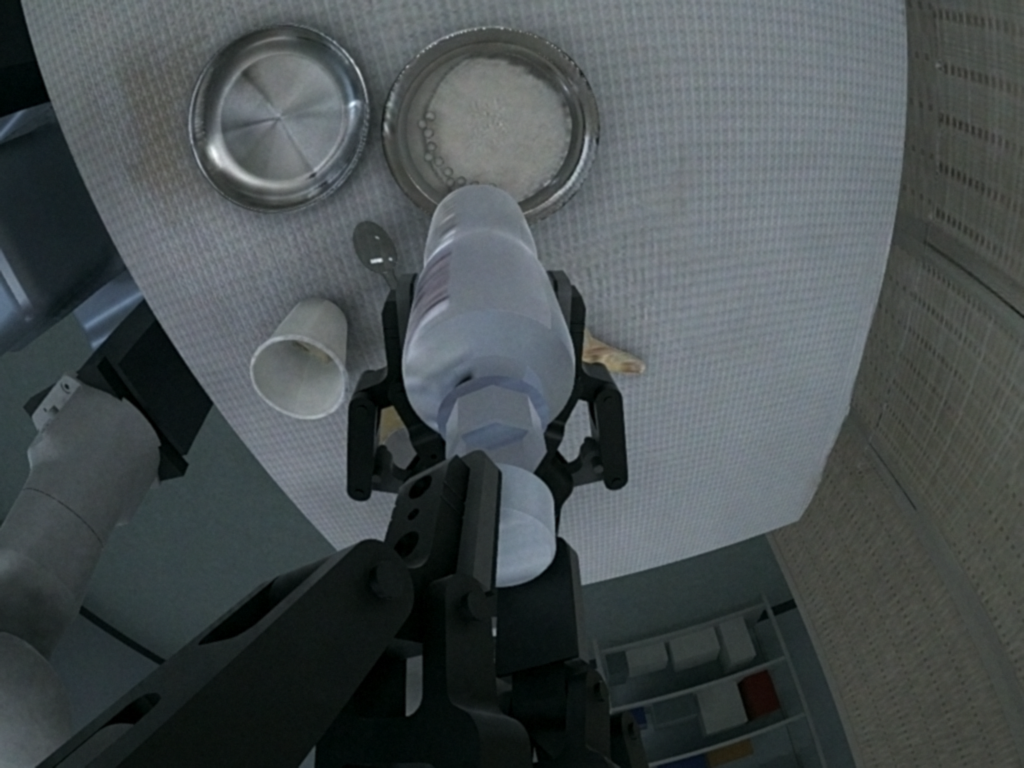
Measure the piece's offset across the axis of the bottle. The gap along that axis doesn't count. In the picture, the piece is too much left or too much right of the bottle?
Too much left

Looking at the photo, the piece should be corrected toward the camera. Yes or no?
Yes

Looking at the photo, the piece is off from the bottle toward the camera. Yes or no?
No

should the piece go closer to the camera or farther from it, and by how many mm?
closer to the camera, 14.0 mm

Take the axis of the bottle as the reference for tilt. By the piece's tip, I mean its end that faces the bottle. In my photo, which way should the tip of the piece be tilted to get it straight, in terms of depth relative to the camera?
Toward the camera

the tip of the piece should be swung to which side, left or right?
left

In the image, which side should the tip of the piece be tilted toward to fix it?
Left

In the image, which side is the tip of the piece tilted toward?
Right
